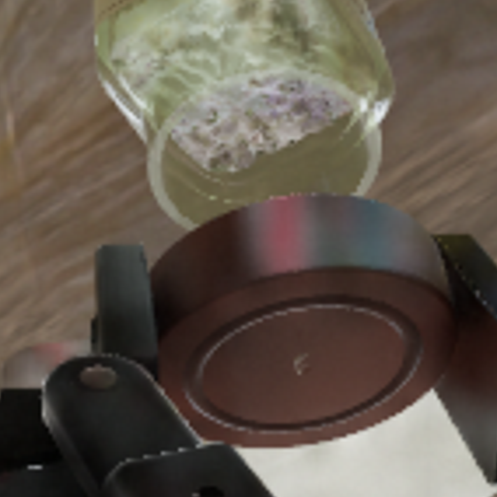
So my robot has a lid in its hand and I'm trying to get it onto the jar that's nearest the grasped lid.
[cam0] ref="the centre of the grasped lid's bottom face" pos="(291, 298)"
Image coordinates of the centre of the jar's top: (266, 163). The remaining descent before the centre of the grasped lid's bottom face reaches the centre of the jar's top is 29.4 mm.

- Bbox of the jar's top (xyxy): [149, 68, 381, 245]
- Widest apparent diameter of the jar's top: 234 px
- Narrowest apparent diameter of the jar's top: 173 px
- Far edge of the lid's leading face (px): (305, 379)
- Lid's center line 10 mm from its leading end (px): (301, 355)
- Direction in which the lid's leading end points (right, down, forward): [-0.03, -0.68, 0.73]
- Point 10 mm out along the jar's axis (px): (274, 205)
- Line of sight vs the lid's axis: 54°
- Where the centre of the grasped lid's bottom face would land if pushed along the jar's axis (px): (265, 162)

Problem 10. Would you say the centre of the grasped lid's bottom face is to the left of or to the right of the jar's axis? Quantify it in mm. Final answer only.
Left, 0.2 mm

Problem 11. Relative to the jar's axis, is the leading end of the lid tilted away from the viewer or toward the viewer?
Toward

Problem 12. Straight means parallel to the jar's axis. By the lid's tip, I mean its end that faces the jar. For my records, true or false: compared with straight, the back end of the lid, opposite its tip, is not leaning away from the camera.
False
